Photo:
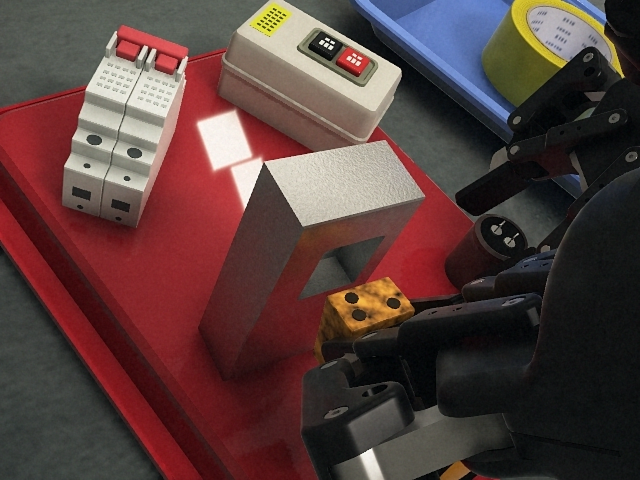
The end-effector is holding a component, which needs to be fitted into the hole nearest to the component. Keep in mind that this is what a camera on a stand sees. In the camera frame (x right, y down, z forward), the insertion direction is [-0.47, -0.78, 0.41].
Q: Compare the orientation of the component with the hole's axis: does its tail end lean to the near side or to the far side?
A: near side

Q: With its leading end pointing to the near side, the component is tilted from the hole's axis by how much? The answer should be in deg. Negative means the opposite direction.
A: -12.7

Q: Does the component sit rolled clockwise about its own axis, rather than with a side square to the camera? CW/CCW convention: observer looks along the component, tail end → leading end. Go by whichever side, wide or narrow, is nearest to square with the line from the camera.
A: yes

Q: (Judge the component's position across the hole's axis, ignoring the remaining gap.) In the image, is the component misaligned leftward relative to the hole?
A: Yes

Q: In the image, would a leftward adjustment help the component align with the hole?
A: No

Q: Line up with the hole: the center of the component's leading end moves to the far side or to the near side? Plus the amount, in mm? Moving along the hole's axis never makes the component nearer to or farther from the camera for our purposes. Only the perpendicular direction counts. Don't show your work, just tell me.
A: 1.9 mm to the near side

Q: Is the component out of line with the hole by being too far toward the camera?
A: No

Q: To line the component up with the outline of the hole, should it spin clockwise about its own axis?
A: yes

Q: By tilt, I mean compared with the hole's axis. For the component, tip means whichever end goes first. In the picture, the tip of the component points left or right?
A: left

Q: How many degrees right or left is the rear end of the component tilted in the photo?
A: 6.1° right.

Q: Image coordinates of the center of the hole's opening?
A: (340, 268)

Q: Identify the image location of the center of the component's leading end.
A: (349, 315)

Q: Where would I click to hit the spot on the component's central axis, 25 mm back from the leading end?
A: (386, 363)

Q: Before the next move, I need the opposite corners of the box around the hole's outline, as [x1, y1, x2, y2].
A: [296, 234, 386, 300]

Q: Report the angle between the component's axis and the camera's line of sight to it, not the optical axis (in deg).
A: 60.0

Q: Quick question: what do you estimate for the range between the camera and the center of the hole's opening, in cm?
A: 26.3 cm

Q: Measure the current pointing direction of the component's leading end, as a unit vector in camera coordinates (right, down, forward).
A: [-0.50, -0.63, 0.59]

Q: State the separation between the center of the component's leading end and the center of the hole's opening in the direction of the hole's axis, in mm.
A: 17.5

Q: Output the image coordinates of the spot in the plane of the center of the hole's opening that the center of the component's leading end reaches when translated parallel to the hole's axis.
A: (327, 278)

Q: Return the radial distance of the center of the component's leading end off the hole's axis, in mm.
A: 6.8

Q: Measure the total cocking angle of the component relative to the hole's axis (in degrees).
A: 14.1
